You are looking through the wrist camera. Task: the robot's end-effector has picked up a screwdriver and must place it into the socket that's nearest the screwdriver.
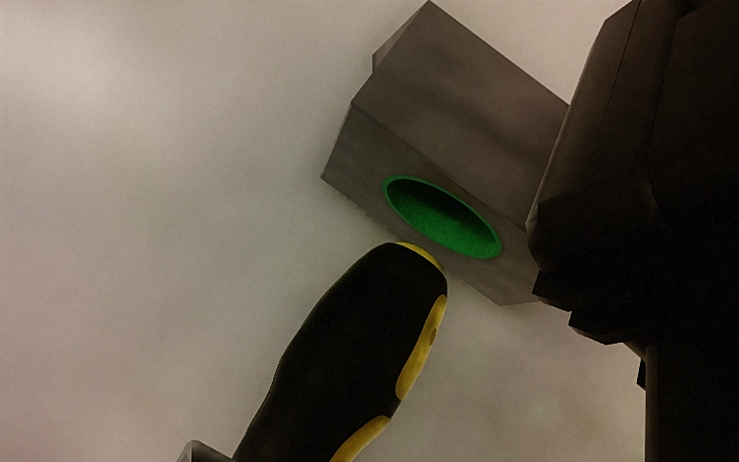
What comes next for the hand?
Shift the screwdriver 0.9 mm left and 2.5 mm towards the camera. Then slide it straight in.
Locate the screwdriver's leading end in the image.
(422, 252)
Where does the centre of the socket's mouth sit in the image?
(439, 218)
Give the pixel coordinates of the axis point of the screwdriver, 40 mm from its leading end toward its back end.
(319, 411)
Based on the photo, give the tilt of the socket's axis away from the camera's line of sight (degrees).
68°
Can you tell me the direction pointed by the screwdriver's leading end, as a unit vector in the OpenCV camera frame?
[0.55, -0.79, 0.27]
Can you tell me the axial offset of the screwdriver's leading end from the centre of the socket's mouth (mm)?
7.9 mm
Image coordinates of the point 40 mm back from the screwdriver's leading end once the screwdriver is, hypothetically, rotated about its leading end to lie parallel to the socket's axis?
(320, 412)
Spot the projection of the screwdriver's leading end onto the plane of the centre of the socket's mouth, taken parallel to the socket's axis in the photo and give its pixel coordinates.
(440, 224)
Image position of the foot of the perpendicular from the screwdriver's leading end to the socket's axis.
(421, 247)
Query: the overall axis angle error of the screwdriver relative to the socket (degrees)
1°
